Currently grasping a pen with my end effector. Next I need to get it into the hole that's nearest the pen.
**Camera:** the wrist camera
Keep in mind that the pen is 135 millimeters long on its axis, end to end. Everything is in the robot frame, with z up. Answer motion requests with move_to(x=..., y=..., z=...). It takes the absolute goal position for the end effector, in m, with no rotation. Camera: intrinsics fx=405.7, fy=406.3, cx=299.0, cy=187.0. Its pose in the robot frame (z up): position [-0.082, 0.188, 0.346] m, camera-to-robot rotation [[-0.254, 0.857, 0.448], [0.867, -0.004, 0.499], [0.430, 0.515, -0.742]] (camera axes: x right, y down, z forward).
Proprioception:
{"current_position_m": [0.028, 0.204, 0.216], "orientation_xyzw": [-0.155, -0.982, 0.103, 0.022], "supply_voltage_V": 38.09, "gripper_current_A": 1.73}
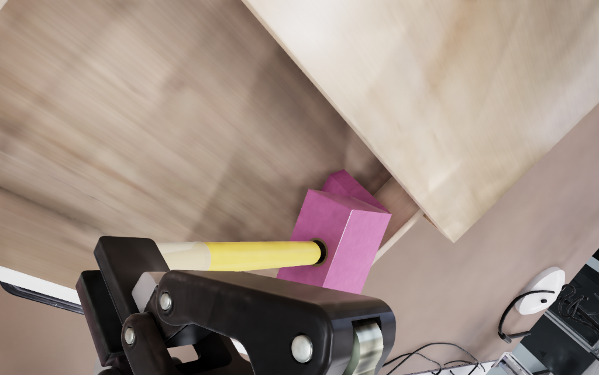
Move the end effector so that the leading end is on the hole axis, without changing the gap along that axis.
move_to(x=0.028, y=0.204, z=0.215)
